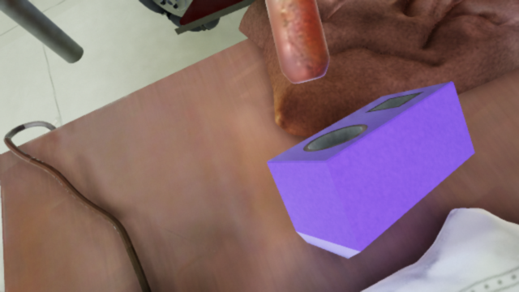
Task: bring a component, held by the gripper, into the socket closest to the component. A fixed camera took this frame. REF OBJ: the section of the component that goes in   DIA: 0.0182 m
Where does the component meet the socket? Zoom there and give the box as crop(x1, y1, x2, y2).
crop(210, 0, 410, 200)
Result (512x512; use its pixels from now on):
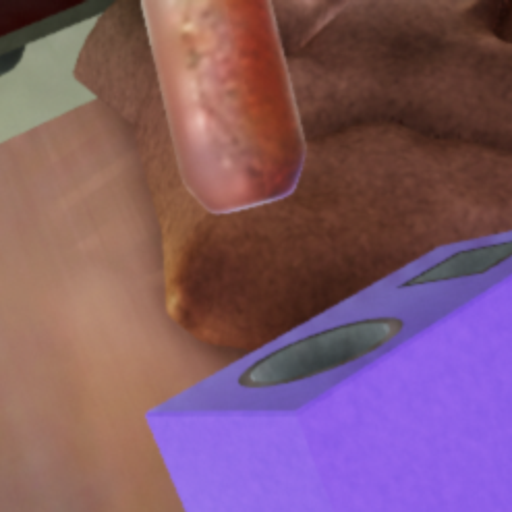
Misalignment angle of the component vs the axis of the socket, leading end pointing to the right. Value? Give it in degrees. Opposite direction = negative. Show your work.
Leading end at (253, 206)
20 mm back along its center line: (221, 67)
If it were straight, that would be at (202, 72)
The difference has a component of 19.6 px to the right
At about 7.24 px/mm, that's 19.6 / 7.24 = 2.7 mm
Its back end leans asin(2.7 / 20) = 8° that way, so its leading end points to the left
=> -8
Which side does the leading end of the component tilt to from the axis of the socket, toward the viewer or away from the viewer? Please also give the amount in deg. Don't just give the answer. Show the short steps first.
If it were straight, the component would be seen about 87° from end-on
It's seen about 93° from end-on
Its back end leans 93 - 87 = 6° away from the viewer, so its leading end points toward the viewer
=> 6° toward
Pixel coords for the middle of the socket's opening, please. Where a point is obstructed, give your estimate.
(318, 351)
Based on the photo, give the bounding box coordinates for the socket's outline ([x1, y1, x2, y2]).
[250, 322, 389, 382]
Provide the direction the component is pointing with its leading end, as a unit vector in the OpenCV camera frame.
[0.24, 0.96, 0.10]
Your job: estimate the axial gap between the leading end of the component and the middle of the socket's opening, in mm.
23.4
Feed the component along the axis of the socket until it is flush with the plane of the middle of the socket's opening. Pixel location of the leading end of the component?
(309, 353)
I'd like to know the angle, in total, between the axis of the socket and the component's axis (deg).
9
